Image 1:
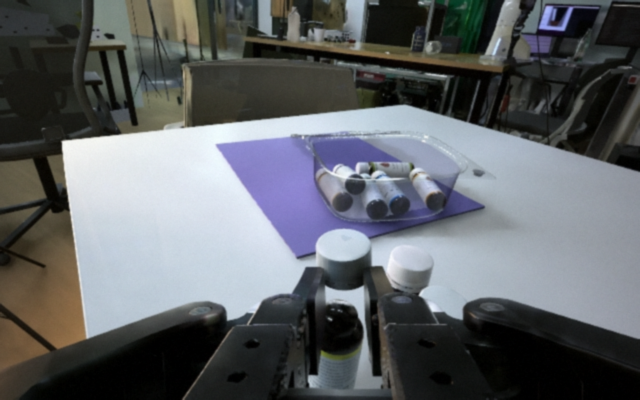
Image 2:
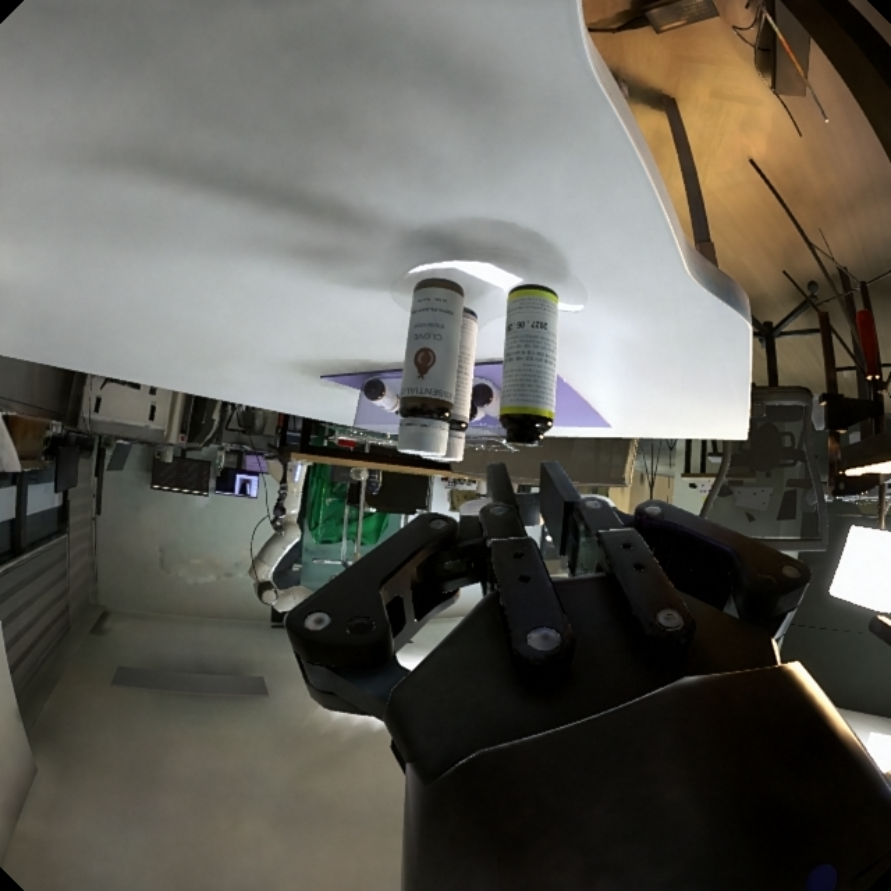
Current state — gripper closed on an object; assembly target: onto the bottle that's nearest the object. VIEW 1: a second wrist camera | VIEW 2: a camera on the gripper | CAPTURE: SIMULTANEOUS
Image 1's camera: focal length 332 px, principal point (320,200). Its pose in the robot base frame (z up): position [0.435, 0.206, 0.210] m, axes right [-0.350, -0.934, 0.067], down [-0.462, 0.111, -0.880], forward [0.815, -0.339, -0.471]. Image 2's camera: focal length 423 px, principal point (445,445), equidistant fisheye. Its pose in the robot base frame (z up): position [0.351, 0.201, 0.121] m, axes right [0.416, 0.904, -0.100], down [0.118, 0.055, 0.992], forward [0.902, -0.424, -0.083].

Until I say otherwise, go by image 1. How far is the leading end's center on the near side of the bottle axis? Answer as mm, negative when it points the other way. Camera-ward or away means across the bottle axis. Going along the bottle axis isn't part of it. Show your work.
Image 1: leading end at (344,271), bottle at (339,313)
Image 2: leading end at (518,493), bottle at (524,444)
Let g be the gap along the axis, d the offset away from image 1's camera, and s the offset to the right in image 1
s ≈ -0.1 mm
In image 1 it looks 15.8 mm out along the axis: 0.69 g + 0.72 d = 15.8
In image 2 it looks 21.0 mm out along the axis: 0.99 g + 0.1 d - 0.03 s = 21.0
Solving: g = 21.0 mm, d = 1.8 mm
=> -1.8
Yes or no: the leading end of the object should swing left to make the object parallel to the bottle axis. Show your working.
Leading end at (344,271)
10 mm back along its center line: (343,251)
If it were straight, that would be at (346,251)
The difference has a component of 3.2 px left
At about 2.62 px/mm, that's 3.2 / 2.62 = 1.2 mm
Its rear end leans asin(1.2 / 10) = 7° that way, so its leading end points right
=> Yes
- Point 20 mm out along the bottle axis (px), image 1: (343,276)
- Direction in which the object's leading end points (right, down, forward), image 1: [0.06, 0.88, 0.48]
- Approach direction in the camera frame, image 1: [-0.07, 0.88, 0.47]
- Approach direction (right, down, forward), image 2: [0.10, -0.99, 0.08]
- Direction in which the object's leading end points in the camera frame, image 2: [-0.02, -0.99, 0.10]
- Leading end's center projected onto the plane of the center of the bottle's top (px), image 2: (523,444)
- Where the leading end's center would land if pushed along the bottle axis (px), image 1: (339,309)
